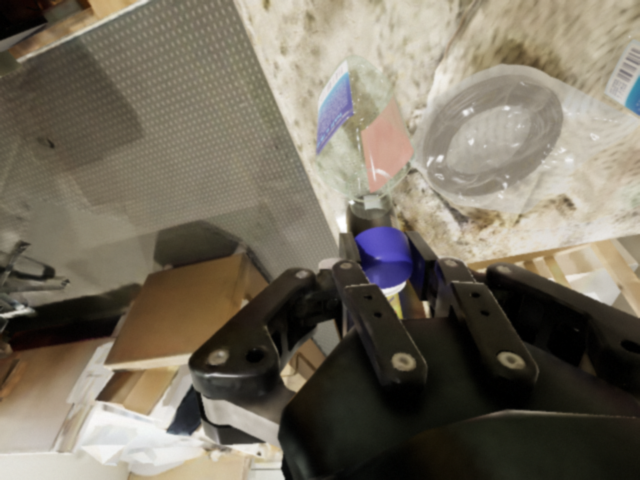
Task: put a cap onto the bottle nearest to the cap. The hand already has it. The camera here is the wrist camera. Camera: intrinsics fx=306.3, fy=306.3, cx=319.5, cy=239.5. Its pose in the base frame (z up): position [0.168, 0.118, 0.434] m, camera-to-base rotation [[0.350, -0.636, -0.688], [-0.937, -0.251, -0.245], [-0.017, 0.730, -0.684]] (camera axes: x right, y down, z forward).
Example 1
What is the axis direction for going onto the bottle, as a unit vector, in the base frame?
[0.00, 0.00, -1.00]
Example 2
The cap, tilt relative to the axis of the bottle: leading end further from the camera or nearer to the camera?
nearer
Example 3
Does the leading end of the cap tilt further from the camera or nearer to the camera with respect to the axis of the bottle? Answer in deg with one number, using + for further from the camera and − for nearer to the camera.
-3
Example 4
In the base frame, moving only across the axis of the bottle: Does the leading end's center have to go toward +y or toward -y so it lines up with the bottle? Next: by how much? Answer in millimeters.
2 mm +y
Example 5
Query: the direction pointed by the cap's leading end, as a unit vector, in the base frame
[0.04, 0.05, -1.00]
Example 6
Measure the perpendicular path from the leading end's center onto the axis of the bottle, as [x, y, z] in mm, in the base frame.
[1.4, 1.7, 0.0]
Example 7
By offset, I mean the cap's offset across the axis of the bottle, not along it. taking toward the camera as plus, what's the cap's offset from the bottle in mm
-2 mm
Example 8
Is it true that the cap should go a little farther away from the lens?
No
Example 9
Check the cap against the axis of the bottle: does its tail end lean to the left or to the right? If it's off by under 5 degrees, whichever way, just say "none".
none
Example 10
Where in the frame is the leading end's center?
(378, 245)
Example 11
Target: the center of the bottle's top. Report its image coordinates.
(371, 204)
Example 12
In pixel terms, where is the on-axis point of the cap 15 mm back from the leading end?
(382, 268)
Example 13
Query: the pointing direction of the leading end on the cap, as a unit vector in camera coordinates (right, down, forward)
[-0.02, -0.76, 0.64]
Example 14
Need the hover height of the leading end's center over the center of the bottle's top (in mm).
32
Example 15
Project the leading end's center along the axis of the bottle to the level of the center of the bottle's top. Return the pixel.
(372, 206)
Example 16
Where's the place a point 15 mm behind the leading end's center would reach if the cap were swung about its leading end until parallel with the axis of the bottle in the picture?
(382, 267)
